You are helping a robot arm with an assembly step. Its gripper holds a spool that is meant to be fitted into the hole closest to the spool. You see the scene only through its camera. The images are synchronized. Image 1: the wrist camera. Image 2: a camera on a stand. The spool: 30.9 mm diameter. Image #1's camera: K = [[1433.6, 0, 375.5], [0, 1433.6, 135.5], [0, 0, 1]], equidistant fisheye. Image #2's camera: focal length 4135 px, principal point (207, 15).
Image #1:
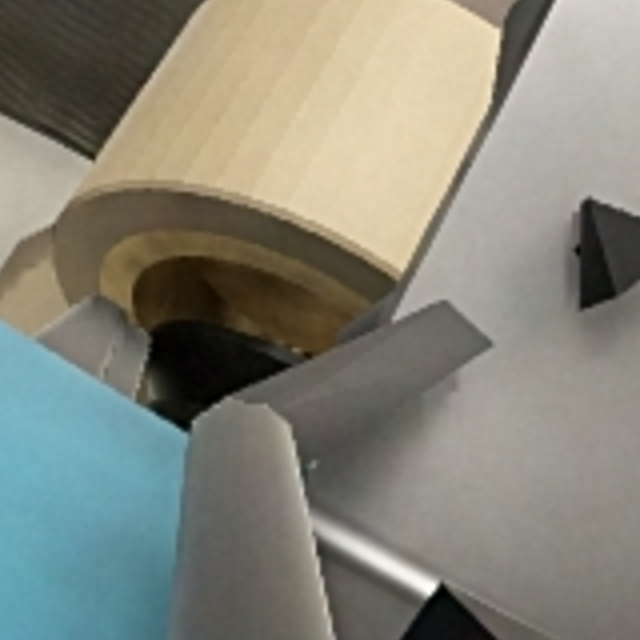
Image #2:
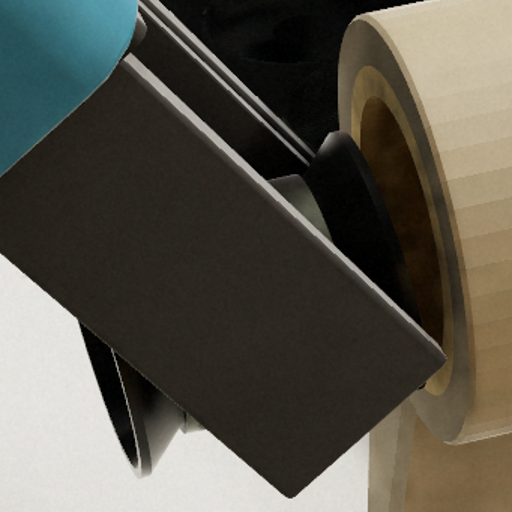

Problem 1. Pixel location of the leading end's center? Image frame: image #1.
(287, 412)

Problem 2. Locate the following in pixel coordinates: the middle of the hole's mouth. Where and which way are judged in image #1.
(275, 361)

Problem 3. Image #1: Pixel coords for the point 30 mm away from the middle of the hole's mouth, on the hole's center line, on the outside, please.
(136, 626)

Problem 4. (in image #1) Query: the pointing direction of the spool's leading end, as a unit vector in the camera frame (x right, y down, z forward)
[0.41, -0.76, 0.51]

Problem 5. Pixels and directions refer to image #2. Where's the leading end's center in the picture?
(380, 259)

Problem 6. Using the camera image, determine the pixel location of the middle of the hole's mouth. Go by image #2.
(400, 230)

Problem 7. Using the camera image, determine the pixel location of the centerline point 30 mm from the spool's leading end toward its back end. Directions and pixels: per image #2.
(131, 337)

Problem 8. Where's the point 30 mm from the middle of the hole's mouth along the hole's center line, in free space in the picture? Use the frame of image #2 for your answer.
(149, 285)

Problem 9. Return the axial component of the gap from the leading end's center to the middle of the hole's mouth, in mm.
4 mm

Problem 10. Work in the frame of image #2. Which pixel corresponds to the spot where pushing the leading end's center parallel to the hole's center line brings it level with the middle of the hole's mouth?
(410, 252)

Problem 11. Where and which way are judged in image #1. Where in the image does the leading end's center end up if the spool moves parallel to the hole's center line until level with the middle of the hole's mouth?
(302, 382)

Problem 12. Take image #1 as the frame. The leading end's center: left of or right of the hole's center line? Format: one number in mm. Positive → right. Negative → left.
3

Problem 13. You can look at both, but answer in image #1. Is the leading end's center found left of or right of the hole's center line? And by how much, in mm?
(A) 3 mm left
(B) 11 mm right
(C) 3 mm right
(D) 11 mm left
C

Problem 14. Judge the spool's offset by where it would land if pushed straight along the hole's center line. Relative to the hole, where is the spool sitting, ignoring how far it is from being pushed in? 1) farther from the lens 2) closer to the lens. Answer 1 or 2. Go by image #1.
1

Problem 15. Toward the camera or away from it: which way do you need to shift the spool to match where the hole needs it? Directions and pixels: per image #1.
Toward

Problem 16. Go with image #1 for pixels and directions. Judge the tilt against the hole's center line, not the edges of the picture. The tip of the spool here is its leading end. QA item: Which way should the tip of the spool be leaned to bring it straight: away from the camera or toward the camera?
The tip should be leaned 6° away from the camera.

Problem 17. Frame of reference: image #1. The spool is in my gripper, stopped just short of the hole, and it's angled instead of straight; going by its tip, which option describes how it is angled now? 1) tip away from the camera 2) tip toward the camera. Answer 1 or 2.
2

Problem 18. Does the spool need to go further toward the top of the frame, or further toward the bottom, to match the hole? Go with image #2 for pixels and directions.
Further toward the top

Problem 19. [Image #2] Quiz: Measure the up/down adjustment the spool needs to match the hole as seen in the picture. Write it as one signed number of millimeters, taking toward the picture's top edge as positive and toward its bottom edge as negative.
+3 mm
